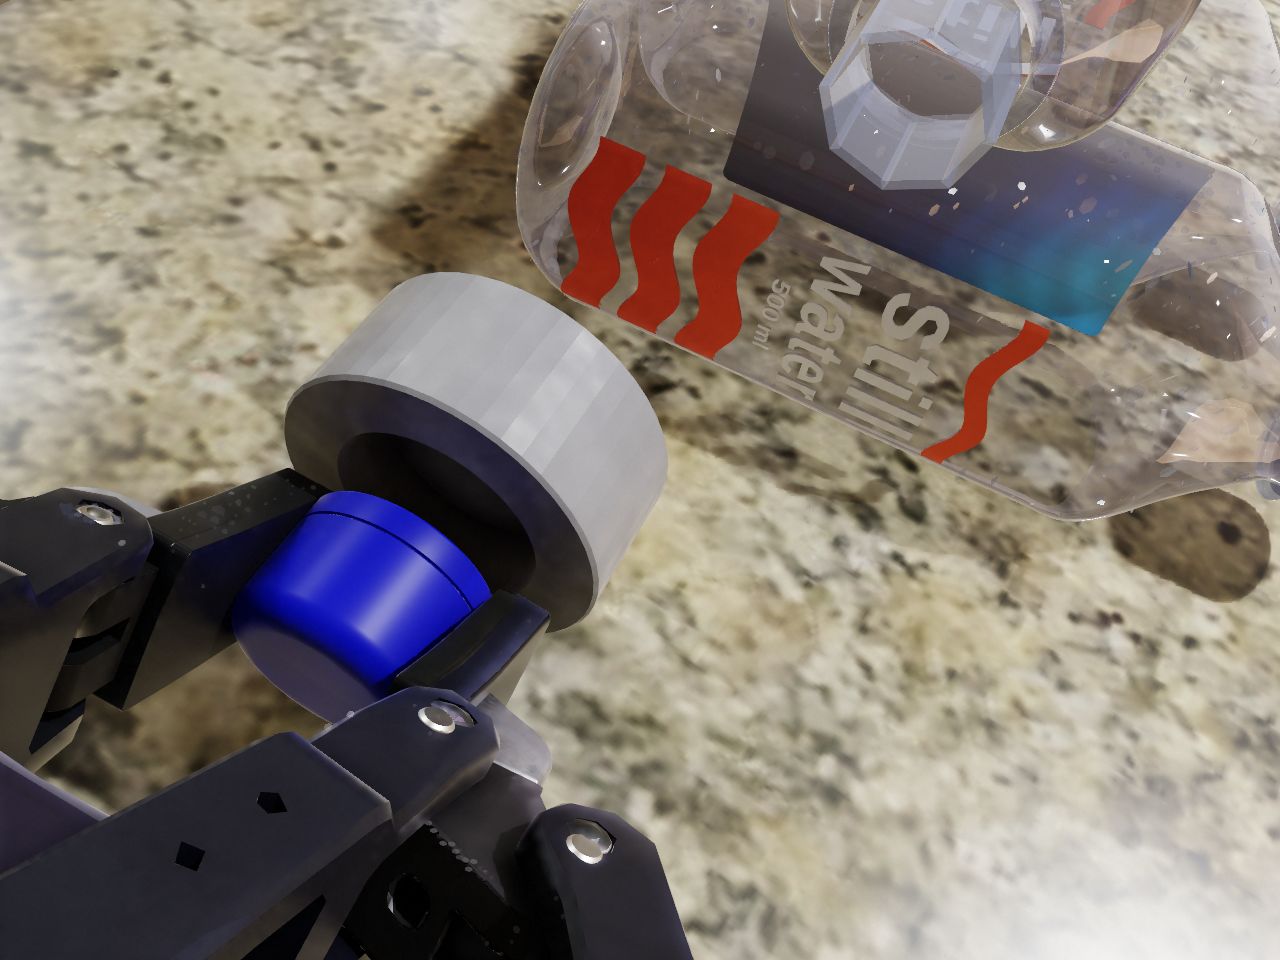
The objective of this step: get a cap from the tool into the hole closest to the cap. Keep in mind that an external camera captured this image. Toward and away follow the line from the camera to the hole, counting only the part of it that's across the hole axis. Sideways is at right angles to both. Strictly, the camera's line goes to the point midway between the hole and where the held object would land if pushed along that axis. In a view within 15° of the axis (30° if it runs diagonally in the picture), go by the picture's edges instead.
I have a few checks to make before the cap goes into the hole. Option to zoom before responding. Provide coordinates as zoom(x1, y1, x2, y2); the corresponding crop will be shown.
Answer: zoom(320, 370, 690, 740)
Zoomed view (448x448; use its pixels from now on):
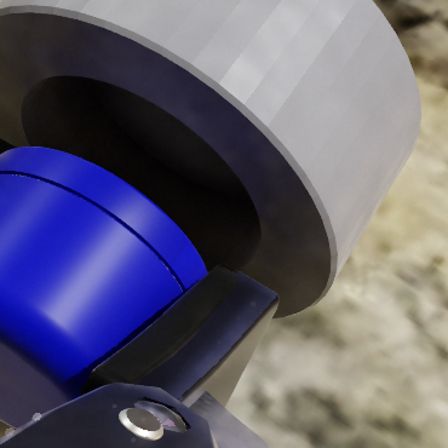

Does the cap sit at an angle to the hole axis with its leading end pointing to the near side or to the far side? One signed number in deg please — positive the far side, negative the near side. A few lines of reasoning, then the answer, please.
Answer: Leading end at [102, 235]
10 mm back along its center line: [51, 302]
If it were straight, that would be at [51, 302]
The difference has a component of 0.1 px to the far side
At about 3.43 px/mm, that's 0.1 / 3.43 = 0.0 mm
Its back end leans asin(0.0 / 10) = 0° that way
=> 0

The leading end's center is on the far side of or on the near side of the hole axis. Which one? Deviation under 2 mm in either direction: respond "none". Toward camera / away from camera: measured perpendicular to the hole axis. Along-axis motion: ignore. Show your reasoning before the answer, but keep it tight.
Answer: Leading end at [102, 235], hole at [139, 179]
Gap along the axis ≈ 7.1 mm
Pushed straight in, it lands at [135, 191]
Its miss has a component of 12.2 px to the far side
Scale that way ≈ 3.99 px/mm
Offset = 12.2 / 3.99 = 3.1 mm
=> far side

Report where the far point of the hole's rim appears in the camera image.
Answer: [103, 227]

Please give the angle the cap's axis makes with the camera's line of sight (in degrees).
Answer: 65 degrees

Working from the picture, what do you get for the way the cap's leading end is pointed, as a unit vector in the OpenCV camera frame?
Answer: [0.43, -0.69, 0.58]

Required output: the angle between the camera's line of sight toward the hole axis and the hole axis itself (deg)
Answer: 62 degrees

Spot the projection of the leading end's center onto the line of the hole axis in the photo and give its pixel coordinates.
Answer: [105, 223]
